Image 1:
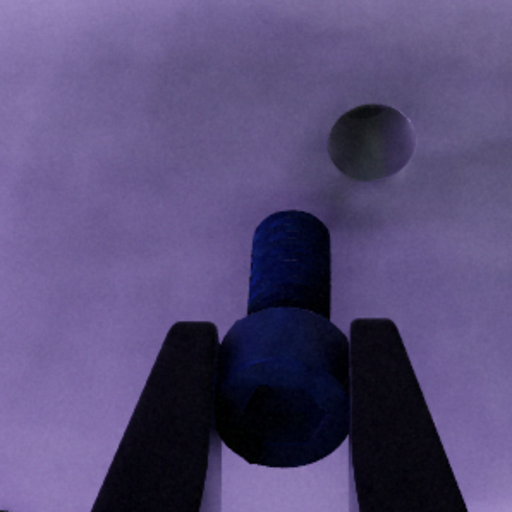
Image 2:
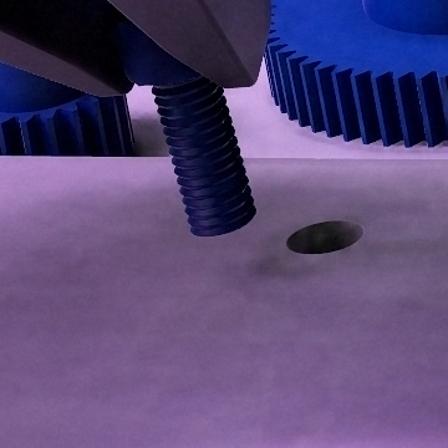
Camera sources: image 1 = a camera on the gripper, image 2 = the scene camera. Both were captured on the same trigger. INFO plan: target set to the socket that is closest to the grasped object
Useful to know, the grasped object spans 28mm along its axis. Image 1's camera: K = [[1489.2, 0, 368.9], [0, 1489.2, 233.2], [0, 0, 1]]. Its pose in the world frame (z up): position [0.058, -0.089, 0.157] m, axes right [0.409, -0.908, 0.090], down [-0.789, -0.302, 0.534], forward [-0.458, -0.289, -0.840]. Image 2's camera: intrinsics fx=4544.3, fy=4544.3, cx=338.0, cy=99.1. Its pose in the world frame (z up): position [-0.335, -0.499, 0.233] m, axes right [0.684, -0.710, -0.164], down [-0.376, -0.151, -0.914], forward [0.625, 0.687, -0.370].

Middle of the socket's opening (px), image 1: (372, 143)
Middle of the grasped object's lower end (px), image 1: (291, 239)
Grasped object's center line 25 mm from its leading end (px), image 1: (283, 389)
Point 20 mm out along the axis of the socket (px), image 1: (391, 246)
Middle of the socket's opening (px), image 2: (324, 236)
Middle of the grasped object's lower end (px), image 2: (223, 221)
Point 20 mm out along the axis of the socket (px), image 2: (296, 81)
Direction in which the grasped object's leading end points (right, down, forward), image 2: [0.23, 0.91, 0.34]
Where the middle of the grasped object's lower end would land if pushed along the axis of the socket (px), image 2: (232, 265)
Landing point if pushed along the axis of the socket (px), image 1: (289, 210)
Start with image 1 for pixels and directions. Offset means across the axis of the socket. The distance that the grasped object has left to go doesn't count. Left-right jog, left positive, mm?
-9.7 mm
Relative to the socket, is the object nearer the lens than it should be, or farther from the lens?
Farther
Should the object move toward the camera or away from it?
toward
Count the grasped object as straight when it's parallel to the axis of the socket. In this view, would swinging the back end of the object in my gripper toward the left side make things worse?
Yes
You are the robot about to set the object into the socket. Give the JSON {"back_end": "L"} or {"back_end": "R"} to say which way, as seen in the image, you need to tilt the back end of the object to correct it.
{"back_end": "R"}
